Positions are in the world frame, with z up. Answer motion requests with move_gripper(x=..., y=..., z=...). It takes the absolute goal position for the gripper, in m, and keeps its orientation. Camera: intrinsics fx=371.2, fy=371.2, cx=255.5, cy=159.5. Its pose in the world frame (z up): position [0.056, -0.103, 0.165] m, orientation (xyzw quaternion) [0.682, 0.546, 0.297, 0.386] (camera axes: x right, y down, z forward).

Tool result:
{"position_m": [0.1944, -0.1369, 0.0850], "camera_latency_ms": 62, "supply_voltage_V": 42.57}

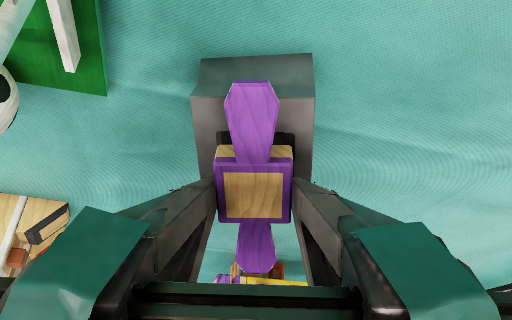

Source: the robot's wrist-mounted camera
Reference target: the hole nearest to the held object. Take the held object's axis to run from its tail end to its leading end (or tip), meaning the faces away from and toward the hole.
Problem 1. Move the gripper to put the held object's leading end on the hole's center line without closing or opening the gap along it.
move_gripper(x=0.1943, y=-0.1373, z=0.0849)
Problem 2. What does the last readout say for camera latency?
62 ms
